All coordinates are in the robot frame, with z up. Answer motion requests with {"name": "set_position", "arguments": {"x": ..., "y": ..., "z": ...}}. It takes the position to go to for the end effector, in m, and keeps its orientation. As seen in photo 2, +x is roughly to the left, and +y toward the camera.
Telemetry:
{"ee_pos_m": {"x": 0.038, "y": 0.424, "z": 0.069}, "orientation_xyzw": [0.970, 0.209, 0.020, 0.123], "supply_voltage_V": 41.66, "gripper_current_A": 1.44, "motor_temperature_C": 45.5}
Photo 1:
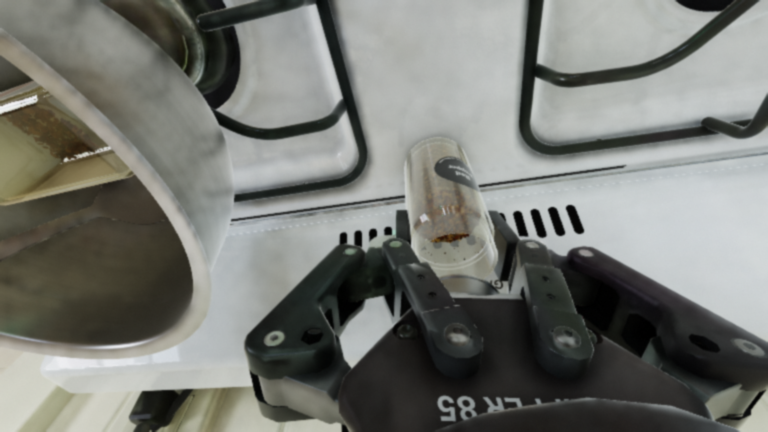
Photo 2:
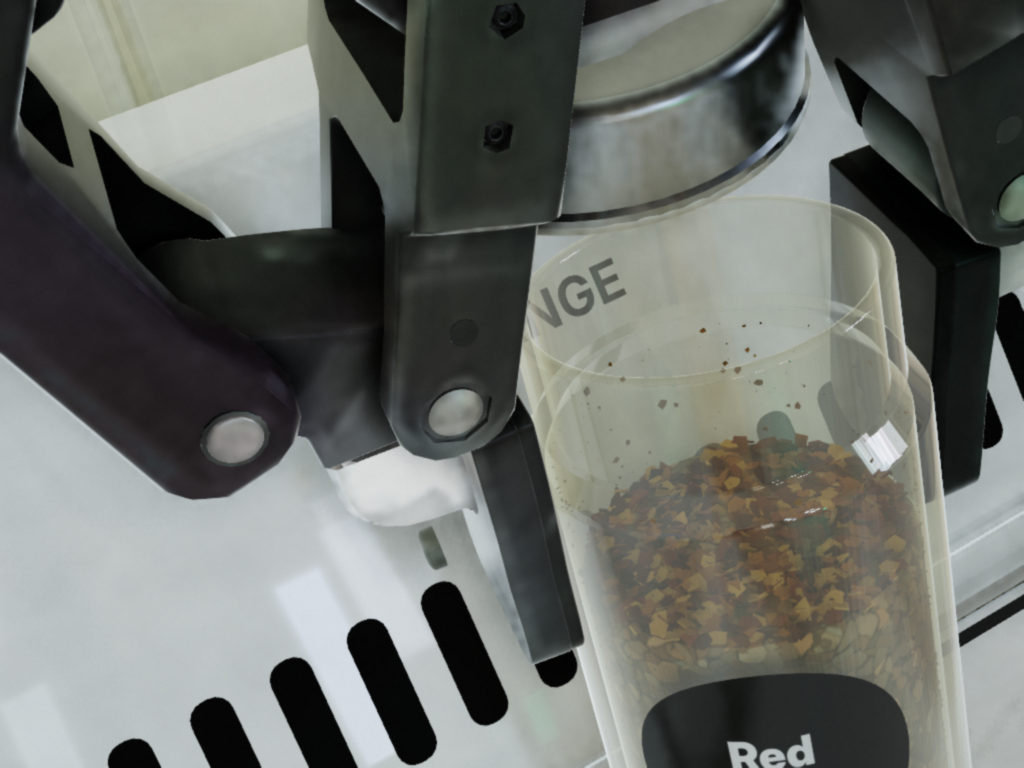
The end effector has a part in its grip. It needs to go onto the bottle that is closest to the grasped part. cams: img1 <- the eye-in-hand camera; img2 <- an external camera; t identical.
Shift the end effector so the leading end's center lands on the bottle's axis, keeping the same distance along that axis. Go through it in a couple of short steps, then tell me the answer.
Now at {"x": 0.038, "y": 0.424, "z": 0.069}
Move by {"x": -0.009, "y": 0.018, "z": 0.000}
x: 0.038 - 0.009 = 0.029
y: 0.424 + 0.018 = 0.442
z: 0.069 + 0.000 = 0.069
Final answer: {"name": "set_position", "arguments": {"x": 0.029, "y": 0.442, "z": 0.069}}
